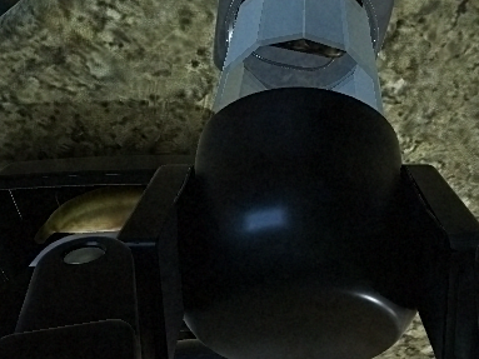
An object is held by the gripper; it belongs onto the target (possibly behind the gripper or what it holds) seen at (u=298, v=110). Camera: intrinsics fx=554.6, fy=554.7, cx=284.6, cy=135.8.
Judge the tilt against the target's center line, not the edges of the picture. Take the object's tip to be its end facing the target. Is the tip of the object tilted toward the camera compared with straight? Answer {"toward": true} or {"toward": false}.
{"toward": true}
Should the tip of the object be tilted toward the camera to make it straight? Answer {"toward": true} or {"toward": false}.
{"toward": false}
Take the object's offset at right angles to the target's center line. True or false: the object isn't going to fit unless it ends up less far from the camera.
True
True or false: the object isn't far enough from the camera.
False
